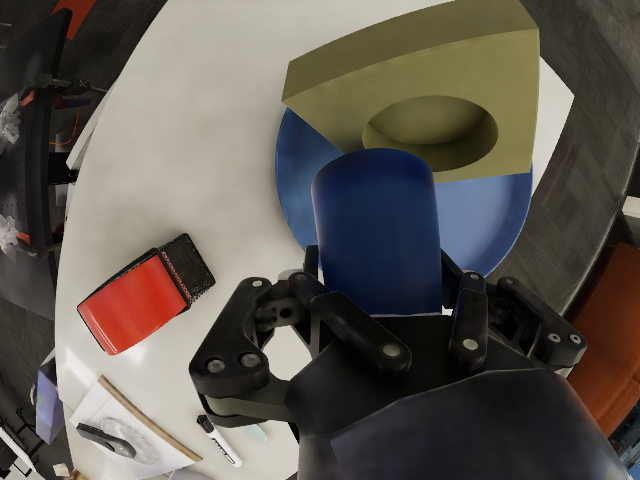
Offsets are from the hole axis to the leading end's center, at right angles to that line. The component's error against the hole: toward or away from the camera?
Away
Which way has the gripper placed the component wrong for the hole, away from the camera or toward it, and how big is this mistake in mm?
Away from the camera, 24 mm.
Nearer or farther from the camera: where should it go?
nearer
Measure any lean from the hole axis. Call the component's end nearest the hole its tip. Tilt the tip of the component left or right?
Right
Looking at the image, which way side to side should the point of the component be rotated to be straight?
Right
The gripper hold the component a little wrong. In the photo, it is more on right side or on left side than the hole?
Left side
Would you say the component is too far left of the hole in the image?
Yes
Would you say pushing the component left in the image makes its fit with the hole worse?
Yes
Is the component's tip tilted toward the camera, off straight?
No.
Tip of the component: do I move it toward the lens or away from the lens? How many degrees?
Toward the lens, 9.4°
